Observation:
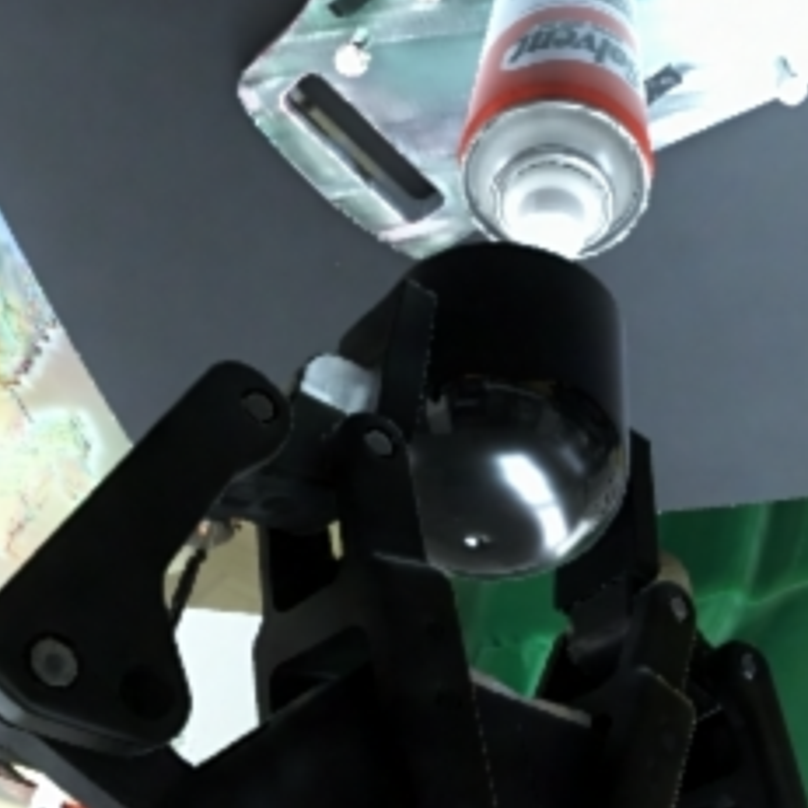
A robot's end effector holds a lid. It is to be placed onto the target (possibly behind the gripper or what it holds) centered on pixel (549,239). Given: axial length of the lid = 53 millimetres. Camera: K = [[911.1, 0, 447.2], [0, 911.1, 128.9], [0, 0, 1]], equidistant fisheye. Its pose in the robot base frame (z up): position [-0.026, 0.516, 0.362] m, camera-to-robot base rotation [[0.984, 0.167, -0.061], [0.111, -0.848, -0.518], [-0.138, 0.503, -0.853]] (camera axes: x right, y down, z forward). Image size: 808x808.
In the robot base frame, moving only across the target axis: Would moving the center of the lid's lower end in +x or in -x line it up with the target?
+x

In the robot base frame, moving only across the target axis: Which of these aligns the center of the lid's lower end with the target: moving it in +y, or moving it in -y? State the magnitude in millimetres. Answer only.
+y, 3 mm

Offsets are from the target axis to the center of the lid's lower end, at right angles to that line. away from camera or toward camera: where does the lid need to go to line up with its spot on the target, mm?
toward camera, 2 mm

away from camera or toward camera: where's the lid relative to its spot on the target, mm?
away from camera, 2 mm

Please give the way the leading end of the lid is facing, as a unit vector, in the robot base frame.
[-0.01, -0.03, -1.00]

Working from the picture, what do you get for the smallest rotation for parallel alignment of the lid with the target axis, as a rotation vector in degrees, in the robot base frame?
[2, -1, 0]

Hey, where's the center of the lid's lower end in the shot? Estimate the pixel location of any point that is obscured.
(501, 340)

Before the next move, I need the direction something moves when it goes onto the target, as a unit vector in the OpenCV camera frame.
[0.14, -0.50, 0.85]

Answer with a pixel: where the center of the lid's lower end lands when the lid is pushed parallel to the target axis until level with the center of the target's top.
(514, 243)
